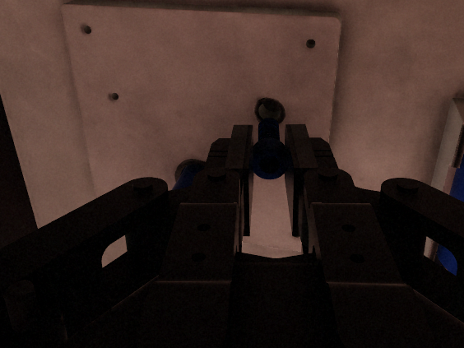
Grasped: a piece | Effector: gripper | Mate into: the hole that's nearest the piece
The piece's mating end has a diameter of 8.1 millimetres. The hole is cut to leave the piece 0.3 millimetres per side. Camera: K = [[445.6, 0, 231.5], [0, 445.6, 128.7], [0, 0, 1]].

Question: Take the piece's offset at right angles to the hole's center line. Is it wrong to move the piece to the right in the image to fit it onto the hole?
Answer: Yes
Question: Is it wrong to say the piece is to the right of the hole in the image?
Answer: No
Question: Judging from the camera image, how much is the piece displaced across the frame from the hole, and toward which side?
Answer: 2 mm toward the right
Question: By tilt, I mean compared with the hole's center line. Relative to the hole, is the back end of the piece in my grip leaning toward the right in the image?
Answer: Yes
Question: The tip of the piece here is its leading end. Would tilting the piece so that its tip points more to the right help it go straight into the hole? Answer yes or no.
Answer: yes
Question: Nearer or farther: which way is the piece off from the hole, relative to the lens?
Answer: Farther
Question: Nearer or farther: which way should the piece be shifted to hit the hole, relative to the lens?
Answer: Nearer
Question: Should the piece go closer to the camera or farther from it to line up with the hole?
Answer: Closer
